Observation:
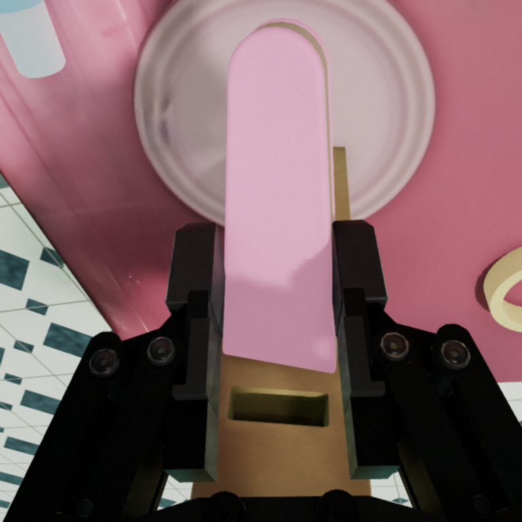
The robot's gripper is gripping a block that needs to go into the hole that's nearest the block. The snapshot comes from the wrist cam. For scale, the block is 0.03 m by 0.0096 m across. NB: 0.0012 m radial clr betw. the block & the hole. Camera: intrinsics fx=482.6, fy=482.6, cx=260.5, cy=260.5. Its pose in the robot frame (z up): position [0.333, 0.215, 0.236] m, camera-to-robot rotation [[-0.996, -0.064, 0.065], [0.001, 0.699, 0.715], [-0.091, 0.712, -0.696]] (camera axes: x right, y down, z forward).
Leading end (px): [280, 351]
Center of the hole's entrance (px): [278, 406]
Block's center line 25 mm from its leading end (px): [281, 280]
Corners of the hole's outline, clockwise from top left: [231, 386], [328, 393], [329, 427], [227, 419]
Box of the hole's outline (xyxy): [227, 386, 329, 427]
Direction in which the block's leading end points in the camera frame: [0.02, 0.79, 0.61]
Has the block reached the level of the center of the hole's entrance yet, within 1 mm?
No
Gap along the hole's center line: 36 mm
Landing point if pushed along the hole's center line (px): [277, 415]
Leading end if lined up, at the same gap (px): [282, 342]
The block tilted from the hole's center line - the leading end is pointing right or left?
Right
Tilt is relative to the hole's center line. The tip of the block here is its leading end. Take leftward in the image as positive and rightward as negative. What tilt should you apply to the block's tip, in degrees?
2°
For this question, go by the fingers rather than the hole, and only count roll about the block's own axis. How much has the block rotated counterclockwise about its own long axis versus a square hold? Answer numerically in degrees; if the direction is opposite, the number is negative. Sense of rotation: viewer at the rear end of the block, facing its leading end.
-14
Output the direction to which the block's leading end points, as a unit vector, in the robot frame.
[-0.03, 0.99, 0.14]
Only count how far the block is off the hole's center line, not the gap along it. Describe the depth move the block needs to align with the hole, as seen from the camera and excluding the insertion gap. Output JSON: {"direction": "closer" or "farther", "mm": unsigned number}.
{"direction": "farther", "mm": 3}
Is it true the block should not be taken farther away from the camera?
No
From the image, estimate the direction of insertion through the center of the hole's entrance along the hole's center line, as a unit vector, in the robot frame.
[0.00, 1.00, 0.00]
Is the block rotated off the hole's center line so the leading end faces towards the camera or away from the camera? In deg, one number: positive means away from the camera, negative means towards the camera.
-8
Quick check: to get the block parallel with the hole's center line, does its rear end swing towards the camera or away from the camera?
Towards
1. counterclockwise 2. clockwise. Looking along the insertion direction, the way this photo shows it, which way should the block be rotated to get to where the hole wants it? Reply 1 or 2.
1
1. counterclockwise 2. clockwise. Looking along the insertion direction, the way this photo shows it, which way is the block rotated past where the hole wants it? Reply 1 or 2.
2
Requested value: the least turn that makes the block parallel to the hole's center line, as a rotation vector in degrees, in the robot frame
[-8, 0, -2]
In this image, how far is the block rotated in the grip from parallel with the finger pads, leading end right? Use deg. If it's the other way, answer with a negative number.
-1
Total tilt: 8°
